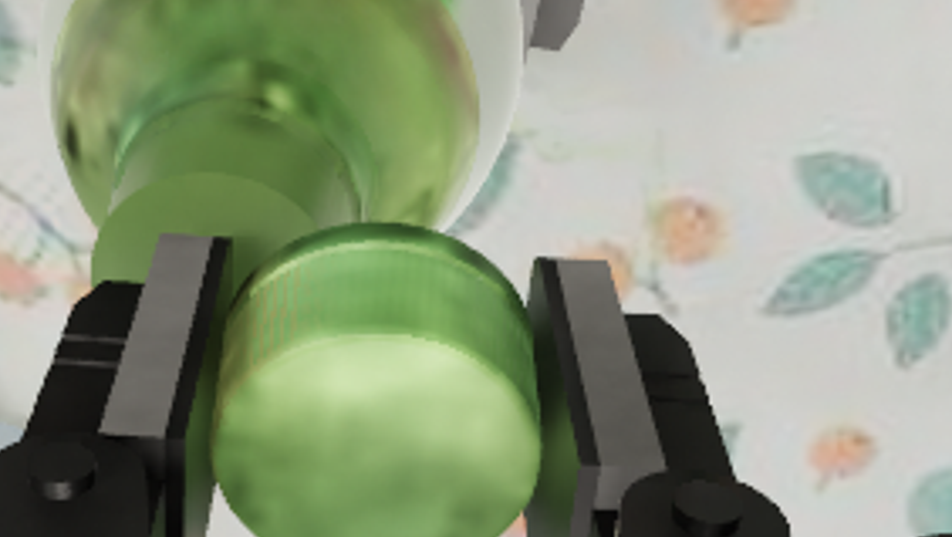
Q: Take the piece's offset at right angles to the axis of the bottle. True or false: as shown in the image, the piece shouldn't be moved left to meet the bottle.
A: False

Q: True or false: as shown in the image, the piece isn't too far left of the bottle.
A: True

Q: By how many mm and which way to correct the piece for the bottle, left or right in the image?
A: 17.1 mm left

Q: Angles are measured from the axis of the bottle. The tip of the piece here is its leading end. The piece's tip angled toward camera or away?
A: toward

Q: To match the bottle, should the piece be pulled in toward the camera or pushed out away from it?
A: Pulled in

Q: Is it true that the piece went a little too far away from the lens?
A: Yes

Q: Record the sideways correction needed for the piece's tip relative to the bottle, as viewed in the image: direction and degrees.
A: Right, 3.8°

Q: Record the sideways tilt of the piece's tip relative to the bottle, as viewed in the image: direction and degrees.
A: Left, 3.8°
